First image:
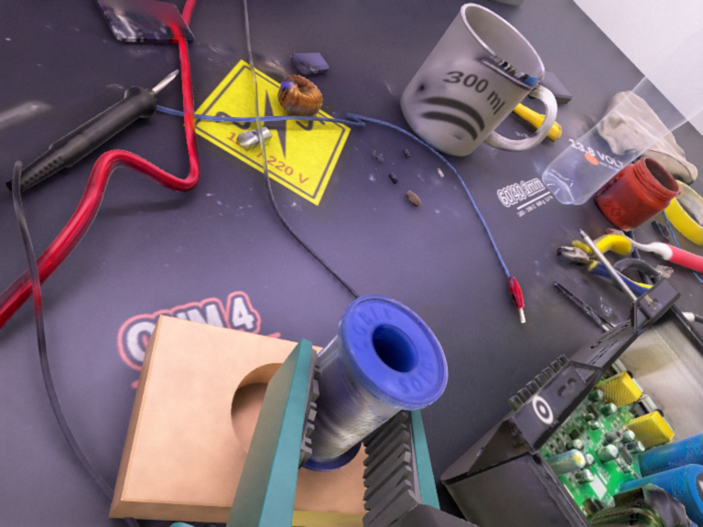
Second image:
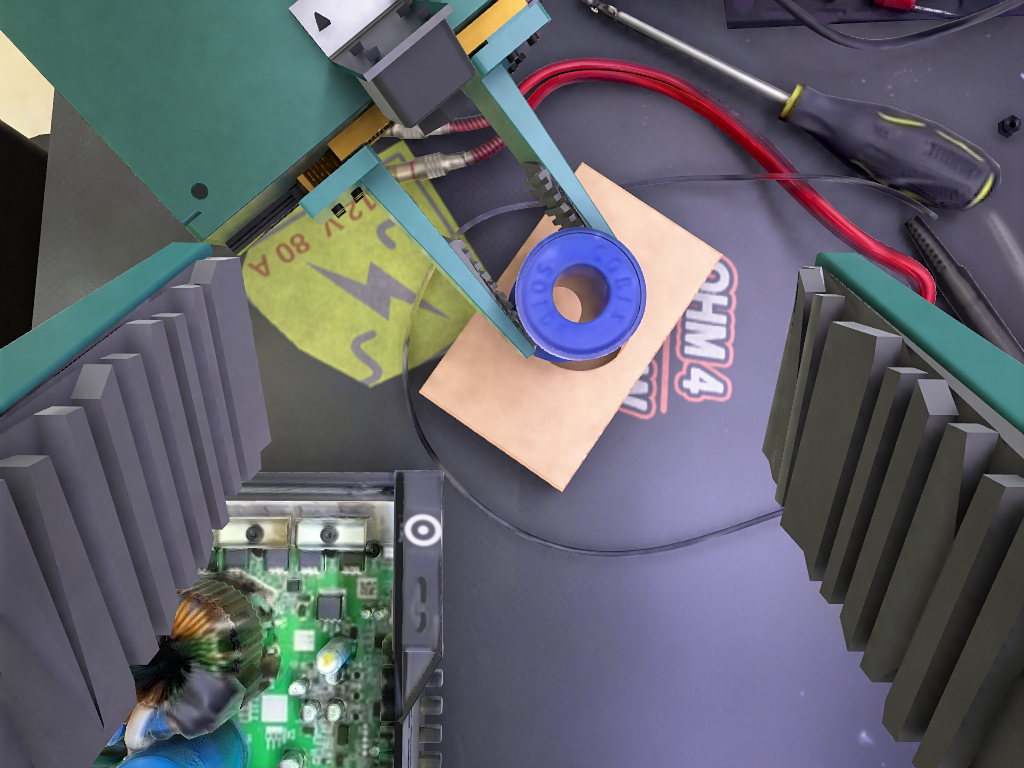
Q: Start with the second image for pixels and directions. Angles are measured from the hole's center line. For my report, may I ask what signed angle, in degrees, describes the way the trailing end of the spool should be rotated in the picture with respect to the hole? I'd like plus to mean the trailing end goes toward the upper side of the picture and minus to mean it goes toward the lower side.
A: +7.8°

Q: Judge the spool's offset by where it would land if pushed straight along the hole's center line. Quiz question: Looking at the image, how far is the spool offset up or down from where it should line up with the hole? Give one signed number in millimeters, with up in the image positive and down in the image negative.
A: -0.9 mm

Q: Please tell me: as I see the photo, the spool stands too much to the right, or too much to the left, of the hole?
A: Too much to the left

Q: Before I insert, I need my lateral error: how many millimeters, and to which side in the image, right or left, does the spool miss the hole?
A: 9.1 mm, left

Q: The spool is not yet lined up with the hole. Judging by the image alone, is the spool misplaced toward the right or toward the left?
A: Toward the left

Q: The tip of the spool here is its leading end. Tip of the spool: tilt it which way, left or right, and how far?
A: 4.0° to the right

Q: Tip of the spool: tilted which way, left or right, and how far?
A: 4.0° to the left
